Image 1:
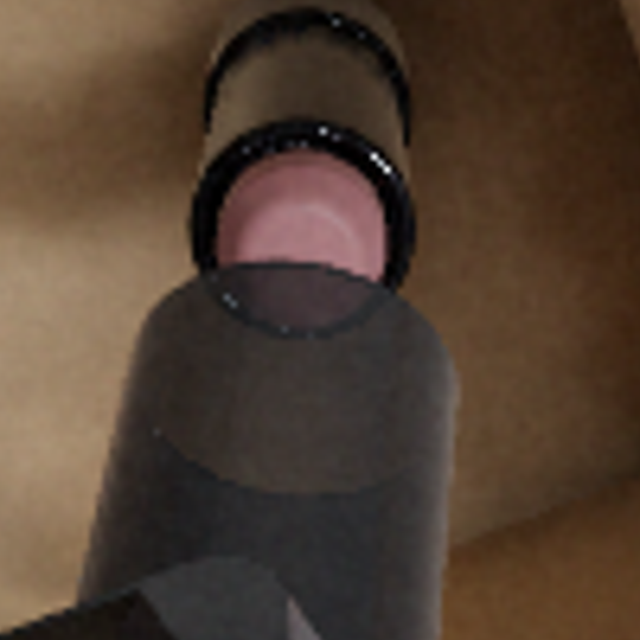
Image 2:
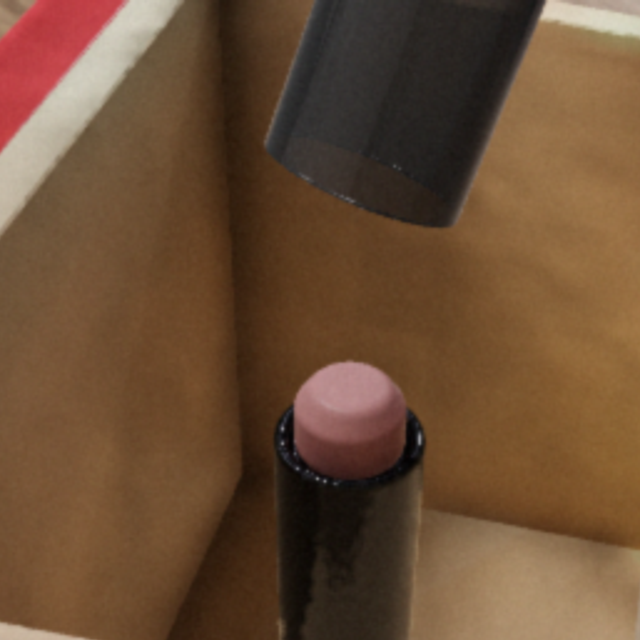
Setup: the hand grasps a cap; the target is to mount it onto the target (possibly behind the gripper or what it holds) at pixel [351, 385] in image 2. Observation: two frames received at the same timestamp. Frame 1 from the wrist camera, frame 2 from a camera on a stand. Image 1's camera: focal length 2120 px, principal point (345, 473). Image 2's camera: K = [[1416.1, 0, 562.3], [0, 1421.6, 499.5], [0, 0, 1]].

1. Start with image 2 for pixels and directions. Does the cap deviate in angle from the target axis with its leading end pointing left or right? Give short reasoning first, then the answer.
Leading end at (362, 180)
10 mm back along its center line: (402, 76)
If it were straight, that would be at (367, 80)
The difference has a component of 35.5 px right
At about 11.58 px/mm, that's 35.5 / 11.58 = 3.1 mm
Its tail end leans asin(3.1 / 10) = 18° that way, so its leading end points left
So: left
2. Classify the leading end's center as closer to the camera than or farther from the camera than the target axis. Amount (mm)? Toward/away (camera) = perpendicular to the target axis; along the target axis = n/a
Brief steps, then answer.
Image 2: leading end at (362, 180), target at (351, 385)
Image 1: leading end at (293, 385), target at (300, 259)
Let g be the gap along the axis, d the offset away from image 2's camera, and s the offset to the right in image 2
s ≈ 0.3 mm
In image 2 it looks 18.5 mm out along the axis: 0.76 g + 0.65 d = 18.5
In image 1 it looks 0.1 mm across the axis (right is positive): 0.63 d - 0.78 s = 0.1
Solving: g = 23.9 mm, d = 0.5 mm
So: farther, 0.5 mm
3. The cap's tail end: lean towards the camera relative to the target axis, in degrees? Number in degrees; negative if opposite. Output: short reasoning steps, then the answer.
If it were straight, the cap would be seen about 58° from end-on
It's seen about 76° from end-on
Its tail end leans 76 - 58 = 18° farther from the camera, so its leading end points closer to the camera
So: -18
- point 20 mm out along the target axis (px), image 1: (293, 353)
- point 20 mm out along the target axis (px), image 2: (358, 219)
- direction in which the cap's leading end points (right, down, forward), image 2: [-0.40, 0.83, 0.38]
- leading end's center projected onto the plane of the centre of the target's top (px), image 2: (354, 382)
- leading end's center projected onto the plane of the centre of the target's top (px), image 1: (301, 268)
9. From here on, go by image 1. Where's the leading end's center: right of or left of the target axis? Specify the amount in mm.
right, 0.1 mm
